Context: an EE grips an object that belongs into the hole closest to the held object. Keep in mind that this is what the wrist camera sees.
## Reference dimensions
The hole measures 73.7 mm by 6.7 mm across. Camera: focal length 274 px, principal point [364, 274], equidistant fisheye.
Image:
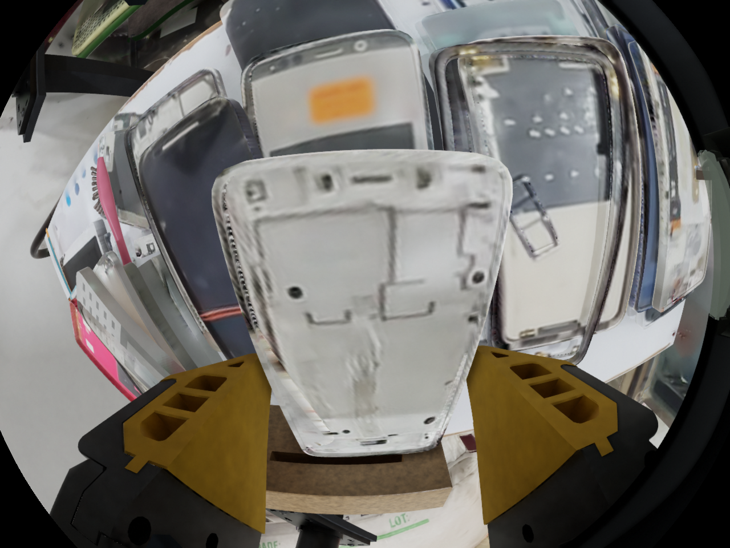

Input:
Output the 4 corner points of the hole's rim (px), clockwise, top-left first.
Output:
[271, 451], [402, 451], [404, 461], [269, 460]

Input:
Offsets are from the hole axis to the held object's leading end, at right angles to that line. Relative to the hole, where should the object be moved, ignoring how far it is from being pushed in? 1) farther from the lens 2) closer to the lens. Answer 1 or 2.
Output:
2

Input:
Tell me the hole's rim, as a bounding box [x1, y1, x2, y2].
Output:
[269, 451, 404, 461]

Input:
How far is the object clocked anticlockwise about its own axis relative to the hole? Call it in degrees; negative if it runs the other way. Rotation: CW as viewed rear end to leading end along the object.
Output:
1

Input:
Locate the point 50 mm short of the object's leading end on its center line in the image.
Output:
[370, 406]

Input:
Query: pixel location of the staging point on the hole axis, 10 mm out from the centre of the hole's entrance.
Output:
[332, 450]

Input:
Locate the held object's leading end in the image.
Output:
[371, 452]

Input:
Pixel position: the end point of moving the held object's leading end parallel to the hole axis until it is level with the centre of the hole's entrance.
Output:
[371, 453]

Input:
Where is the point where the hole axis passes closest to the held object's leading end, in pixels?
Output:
[334, 458]

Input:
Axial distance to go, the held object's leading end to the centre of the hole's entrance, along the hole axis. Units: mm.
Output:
1.1 mm

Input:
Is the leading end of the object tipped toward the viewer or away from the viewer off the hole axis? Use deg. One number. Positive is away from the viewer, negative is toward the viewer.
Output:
9

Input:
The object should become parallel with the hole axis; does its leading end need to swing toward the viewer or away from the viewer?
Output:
toward

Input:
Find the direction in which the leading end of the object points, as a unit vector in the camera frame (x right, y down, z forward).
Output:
[0.03, 0.86, 0.51]

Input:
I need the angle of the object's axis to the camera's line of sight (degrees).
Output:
22 degrees

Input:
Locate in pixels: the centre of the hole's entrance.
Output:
[335, 459]
